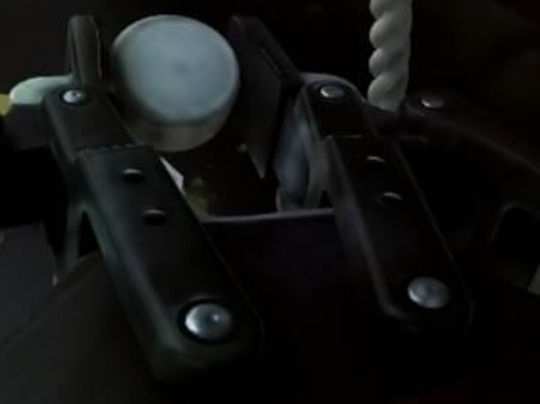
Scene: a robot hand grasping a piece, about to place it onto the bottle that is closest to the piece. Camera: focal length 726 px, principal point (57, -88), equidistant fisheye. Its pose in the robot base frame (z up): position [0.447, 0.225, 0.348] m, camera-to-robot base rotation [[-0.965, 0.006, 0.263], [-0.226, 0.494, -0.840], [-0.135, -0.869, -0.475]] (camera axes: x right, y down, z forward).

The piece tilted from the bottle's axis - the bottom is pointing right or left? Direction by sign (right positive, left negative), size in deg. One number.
-10

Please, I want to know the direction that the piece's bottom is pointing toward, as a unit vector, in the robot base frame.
[0.22, -0.23, -0.95]

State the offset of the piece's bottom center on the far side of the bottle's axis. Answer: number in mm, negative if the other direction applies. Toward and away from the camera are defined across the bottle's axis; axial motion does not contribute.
-1.6

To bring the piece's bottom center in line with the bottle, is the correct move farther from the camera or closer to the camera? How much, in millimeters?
farther, 1.6 mm

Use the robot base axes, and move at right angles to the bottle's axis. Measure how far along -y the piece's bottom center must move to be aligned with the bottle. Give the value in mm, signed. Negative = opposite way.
0.0

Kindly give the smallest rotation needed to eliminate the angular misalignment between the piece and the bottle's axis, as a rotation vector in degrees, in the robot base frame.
[14, 13, 0]

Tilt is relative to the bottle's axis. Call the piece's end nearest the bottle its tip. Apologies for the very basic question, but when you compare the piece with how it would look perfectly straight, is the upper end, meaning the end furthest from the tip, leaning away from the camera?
No

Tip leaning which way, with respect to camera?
Away from the camera.

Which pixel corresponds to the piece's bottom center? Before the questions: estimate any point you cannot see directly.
(166, 94)

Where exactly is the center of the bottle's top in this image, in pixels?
(137, 187)

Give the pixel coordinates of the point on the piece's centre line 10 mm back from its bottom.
(173, 71)

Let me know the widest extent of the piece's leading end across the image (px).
129 px

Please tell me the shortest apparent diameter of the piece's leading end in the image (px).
108 px

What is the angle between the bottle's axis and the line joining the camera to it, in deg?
39°

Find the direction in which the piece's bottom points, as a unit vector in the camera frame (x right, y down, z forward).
[-0.03, 0.71, 0.70]

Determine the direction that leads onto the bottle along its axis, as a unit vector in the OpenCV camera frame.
[0.13, 0.87, 0.48]

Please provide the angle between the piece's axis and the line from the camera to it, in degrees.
32°

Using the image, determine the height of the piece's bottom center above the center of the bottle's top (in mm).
34.8 mm

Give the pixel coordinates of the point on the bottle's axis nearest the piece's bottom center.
(128, 93)

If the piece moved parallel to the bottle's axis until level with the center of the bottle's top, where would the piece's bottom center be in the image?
(171, 189)

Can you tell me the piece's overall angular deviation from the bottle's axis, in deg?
19°
